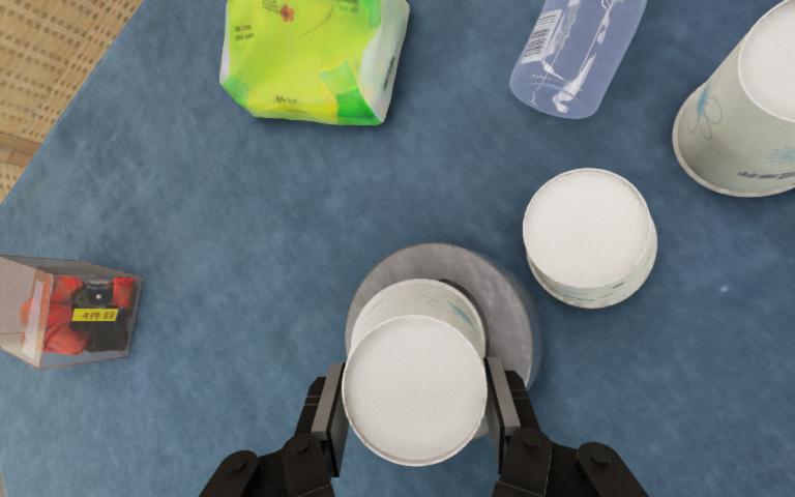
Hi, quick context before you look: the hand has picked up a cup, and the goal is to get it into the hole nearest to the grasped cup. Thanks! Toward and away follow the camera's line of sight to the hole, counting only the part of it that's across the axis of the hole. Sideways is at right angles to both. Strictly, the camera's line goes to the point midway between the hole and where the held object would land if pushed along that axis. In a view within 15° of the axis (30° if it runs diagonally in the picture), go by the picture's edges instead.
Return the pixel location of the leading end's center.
(419, 347)
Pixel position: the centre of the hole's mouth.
(429, 341)
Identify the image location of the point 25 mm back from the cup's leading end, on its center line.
(418, 356)
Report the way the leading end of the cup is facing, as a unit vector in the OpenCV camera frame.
[0.06, 0.05, 1.00]
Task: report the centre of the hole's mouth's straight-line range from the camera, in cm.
26.2 cm
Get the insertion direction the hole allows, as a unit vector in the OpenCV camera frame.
[0.43, 0.09, 0.90]
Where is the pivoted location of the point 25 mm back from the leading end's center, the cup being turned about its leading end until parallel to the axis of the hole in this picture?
(400, 353)
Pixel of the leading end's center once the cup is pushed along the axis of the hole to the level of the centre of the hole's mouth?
(431, 343)
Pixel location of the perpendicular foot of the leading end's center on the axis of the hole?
(417, 345)
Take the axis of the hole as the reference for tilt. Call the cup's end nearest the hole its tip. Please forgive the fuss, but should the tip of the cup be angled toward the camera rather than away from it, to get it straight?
Yes
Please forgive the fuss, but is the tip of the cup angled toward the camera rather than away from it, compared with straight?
No
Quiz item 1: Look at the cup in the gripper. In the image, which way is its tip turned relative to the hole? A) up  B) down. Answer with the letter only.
A
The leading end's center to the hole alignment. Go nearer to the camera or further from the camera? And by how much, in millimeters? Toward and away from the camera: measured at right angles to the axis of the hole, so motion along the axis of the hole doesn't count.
0.8 mm further
